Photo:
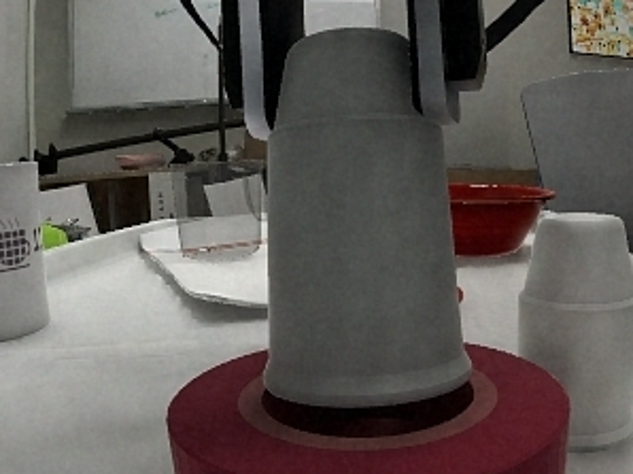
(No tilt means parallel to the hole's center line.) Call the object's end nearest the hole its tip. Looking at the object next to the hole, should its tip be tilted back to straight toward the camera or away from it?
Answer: Its tip should be tilted back away from the camera.
